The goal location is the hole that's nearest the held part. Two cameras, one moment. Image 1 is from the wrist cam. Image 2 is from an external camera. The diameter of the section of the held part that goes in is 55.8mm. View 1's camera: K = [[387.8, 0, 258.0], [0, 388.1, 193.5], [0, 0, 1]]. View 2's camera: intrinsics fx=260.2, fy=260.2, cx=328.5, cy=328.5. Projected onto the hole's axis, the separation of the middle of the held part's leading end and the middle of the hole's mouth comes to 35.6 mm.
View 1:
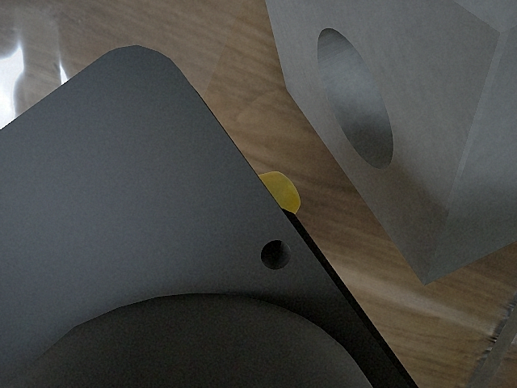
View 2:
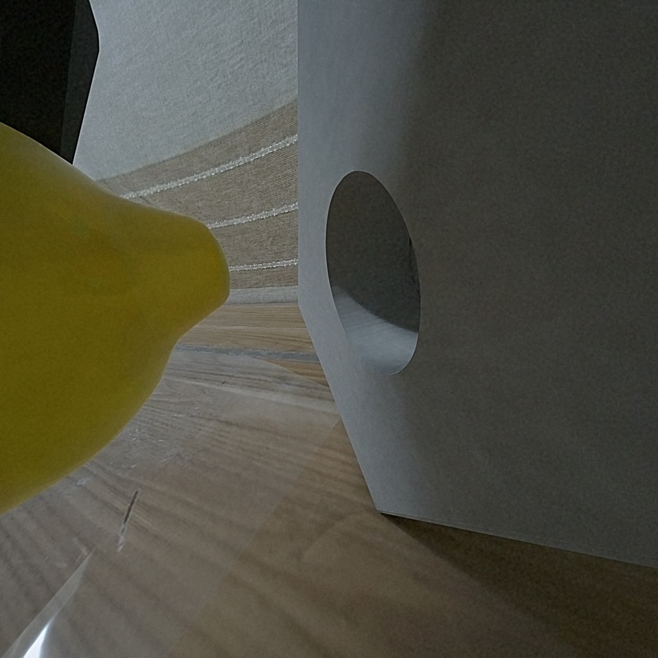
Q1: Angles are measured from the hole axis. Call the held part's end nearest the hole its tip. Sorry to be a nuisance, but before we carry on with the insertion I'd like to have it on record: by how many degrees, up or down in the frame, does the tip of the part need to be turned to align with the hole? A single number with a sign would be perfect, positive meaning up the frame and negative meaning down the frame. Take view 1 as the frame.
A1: -9.8°
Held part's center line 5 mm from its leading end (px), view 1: (282, 192)
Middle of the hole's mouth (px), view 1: (351, 102)
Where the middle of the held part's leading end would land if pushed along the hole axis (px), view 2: (382, 234)
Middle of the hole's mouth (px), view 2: (359, 282)
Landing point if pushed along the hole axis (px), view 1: (379, 142)
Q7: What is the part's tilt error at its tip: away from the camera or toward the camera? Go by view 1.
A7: The tip is off by 3.9° toward the camera.
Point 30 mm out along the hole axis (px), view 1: (283, 135)
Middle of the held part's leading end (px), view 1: (293, 184)
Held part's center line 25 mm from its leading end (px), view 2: (66, 293)
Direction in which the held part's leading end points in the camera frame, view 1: [0.81, -0.58, -0.06]
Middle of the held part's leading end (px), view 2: (226, 260)
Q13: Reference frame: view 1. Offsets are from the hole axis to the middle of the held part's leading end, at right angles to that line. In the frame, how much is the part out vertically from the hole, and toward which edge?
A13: 18.5 mm, toward the bottom edge
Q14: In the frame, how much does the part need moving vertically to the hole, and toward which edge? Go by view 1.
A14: 18.5 mm, toward the top edge
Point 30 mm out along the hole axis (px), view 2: (261, 303)
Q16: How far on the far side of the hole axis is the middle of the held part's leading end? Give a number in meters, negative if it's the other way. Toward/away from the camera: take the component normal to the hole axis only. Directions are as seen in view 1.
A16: -0.0094
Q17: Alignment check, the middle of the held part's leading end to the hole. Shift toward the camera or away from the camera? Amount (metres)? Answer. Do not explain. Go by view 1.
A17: Away, 0.0094 m
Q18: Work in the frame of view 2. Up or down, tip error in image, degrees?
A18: Up 2.9°
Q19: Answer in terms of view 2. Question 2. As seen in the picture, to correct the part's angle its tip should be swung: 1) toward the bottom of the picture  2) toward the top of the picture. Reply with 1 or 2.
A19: 1
